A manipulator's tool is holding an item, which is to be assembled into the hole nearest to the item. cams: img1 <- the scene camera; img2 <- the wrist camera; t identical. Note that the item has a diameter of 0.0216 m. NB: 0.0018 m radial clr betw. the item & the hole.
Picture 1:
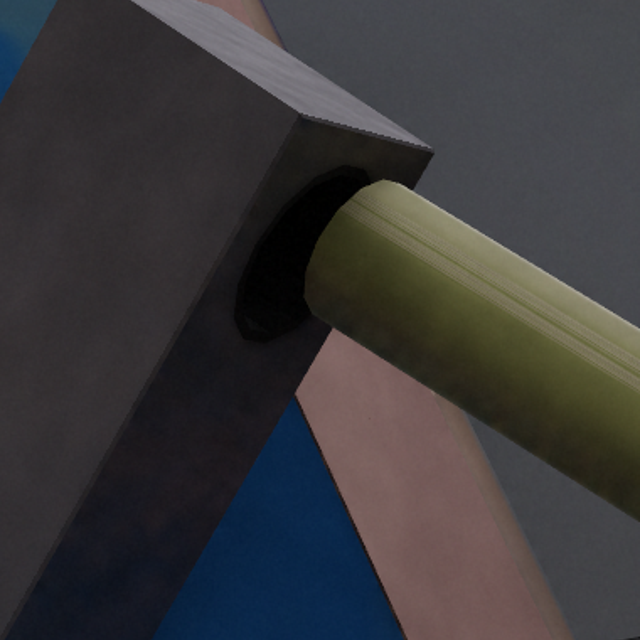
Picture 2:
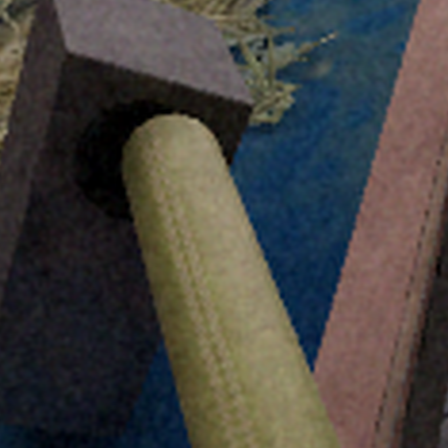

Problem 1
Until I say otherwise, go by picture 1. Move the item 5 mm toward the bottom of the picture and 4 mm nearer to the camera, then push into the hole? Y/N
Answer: No. Tilt the item's tail end 2.2° toward the bottom of the picture and 2.8° further from the camera, pivoting on its leading end. Then make that move, and guide it straight in.
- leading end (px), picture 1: (356, 249)
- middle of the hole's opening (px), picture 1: (304, 254)
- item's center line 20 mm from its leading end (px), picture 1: (467, 317)
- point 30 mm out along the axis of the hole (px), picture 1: (470, 368)
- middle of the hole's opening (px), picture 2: (140, 163)
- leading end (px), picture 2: (171, 163)
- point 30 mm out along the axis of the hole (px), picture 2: (165, 244)
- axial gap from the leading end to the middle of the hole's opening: 4 mm
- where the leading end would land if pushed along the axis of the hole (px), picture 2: (168, 153)
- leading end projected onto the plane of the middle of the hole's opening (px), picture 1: (335, 234)
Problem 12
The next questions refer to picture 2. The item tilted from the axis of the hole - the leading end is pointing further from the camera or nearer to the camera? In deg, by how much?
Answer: 3.5° further
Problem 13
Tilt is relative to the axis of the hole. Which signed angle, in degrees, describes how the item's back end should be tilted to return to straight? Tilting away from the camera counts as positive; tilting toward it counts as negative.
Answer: +3.5°
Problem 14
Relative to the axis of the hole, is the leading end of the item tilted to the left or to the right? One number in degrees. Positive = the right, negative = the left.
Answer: +0.5
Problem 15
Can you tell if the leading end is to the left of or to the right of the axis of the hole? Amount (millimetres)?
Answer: 6 mm right
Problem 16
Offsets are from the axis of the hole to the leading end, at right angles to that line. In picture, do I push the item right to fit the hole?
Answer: No
